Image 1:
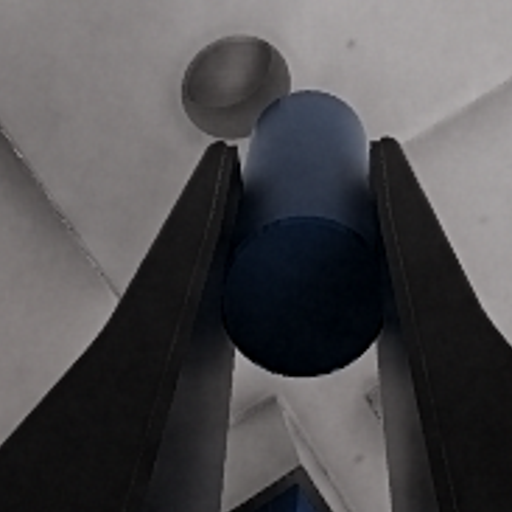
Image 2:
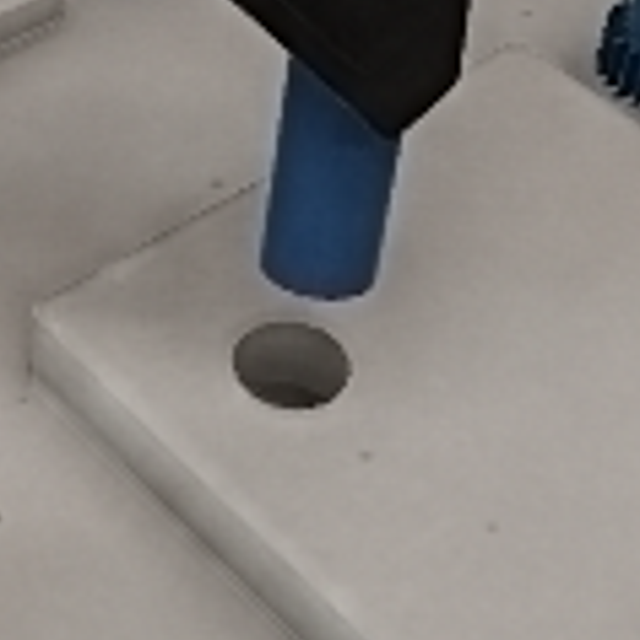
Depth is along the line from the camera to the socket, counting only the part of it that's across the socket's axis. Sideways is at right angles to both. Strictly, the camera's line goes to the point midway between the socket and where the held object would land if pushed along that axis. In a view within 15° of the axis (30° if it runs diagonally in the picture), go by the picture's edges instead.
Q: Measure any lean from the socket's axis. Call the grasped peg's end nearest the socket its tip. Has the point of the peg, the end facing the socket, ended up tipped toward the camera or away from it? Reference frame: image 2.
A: Toward the camera
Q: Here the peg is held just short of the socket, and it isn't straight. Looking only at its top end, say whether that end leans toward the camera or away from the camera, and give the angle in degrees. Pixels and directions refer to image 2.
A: Away from the camera, 16°
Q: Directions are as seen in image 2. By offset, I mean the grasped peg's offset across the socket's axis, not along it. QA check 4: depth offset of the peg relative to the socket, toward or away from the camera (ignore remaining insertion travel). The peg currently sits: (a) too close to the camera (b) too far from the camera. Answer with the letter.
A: a
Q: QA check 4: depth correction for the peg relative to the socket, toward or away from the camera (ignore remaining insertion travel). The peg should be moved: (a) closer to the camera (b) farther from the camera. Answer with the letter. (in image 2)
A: b
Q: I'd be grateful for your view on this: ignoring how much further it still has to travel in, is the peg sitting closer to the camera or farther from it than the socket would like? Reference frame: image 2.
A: closer
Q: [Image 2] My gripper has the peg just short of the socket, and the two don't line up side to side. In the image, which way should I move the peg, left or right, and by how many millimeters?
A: Left, 1.9 mm
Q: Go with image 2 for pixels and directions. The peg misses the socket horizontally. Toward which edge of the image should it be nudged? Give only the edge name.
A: left
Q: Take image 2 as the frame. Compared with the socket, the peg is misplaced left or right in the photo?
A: Right
